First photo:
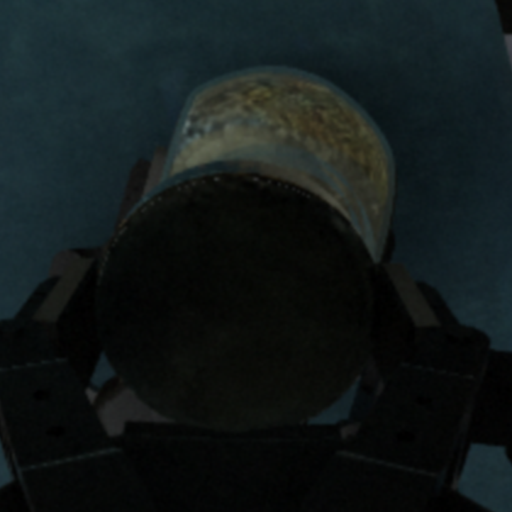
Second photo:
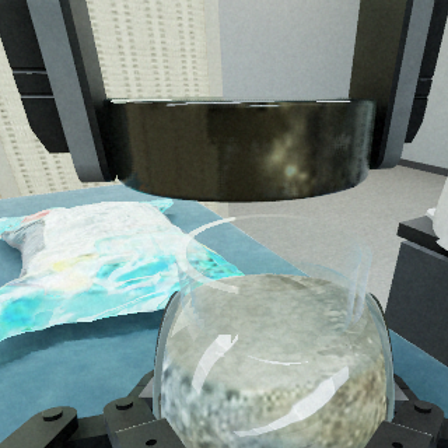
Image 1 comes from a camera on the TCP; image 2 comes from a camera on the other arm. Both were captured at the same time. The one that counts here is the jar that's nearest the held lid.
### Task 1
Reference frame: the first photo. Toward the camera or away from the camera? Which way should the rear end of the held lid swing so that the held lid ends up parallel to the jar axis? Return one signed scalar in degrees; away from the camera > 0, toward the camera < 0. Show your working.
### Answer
If it were straight, the held lid would be seen about 23° from end-on
It's seen about 21° from end-on
Its rear end leans 23 - 21 = 2° toward the camera, so its leading end points away from the camera
So: 2
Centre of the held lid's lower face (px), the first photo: [238, 290]
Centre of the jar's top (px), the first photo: [269, 260]
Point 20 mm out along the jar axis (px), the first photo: [271, 287]
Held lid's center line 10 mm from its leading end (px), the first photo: [237, 305]
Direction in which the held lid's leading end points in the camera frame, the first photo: [-0.03, -0.14, 0.99]
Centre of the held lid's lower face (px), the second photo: [245, 171]
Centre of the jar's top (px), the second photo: [273, 246]
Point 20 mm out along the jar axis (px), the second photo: [275, 180]
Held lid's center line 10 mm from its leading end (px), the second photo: [244, 130]
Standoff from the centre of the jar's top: 22.7 mm
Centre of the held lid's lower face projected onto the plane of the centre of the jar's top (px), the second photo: [247, 248]
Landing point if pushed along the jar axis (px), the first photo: [239, 258]
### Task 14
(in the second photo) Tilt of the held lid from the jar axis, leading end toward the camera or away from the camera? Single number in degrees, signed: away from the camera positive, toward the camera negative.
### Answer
-2
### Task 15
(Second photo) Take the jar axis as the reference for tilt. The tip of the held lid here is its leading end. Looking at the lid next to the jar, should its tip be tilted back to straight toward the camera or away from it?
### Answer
Its tip should be tilted back away from the camera.
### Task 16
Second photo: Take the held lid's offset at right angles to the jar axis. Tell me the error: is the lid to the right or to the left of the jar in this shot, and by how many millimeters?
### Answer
To the left, 8.2 millimeters
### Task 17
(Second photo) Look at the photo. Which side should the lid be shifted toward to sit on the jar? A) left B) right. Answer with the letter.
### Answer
B
